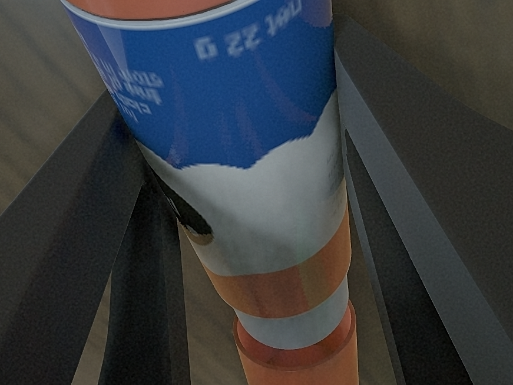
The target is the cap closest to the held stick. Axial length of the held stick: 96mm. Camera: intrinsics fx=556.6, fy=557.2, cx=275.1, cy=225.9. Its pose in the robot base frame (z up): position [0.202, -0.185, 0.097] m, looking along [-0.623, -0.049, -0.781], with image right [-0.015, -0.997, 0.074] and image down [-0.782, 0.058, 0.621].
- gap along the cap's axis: 7.5 mm
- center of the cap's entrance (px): (293, 319)
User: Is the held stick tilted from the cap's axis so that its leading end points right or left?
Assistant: right
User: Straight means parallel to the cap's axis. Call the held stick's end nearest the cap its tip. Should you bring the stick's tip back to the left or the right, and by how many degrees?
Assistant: The left, 3°
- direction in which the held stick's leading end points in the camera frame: [0.15, 0.54, 0.83]
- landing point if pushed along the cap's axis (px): (295, 318)
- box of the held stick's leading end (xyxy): [235, 246, 348, 349]
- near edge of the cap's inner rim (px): (301, 366)
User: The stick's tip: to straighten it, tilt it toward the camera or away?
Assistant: Toward, by 17°.
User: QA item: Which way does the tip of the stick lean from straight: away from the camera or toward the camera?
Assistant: The tip leans 17° away from the camera.
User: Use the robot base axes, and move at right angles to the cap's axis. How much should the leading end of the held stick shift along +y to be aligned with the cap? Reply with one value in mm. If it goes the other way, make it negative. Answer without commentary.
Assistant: +0.4
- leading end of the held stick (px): (291, 295)
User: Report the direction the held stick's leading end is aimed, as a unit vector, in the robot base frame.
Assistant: [-0.94, -0.16, -0.30]
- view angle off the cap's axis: 42 degrees
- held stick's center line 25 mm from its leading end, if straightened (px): (275, 201)
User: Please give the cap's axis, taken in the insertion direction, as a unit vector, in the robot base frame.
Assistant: [-0.99, -0.12, 0.00]
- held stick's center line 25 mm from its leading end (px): (272, 232)
